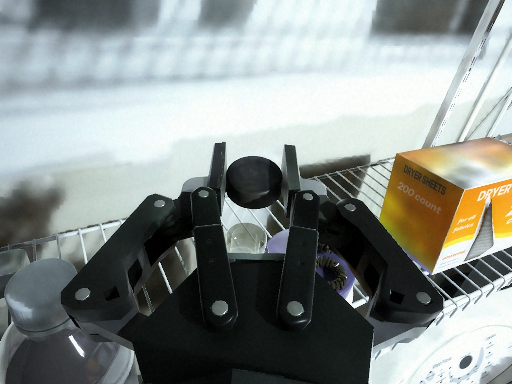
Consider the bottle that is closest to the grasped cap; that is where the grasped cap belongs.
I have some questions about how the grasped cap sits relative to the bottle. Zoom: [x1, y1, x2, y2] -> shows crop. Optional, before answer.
[180, 140, 320, 280]
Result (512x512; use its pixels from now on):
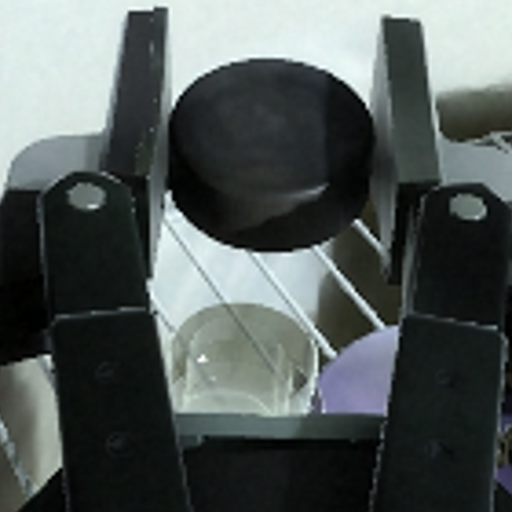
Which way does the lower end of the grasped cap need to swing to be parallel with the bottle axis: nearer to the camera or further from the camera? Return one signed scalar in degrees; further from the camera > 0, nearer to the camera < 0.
-10
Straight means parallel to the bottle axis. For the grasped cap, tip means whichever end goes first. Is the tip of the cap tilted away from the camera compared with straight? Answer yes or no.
yes
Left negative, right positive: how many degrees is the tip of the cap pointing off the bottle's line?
4°
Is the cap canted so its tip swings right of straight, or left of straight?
Right
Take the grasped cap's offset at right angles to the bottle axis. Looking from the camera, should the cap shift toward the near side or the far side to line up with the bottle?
Near side
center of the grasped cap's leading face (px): (269, 177)
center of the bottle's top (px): (244, 348)
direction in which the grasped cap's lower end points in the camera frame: [-0.04, 0.69, 0.72]
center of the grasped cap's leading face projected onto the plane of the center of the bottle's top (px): (246, 339)
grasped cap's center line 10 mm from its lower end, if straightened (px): (277, 122)
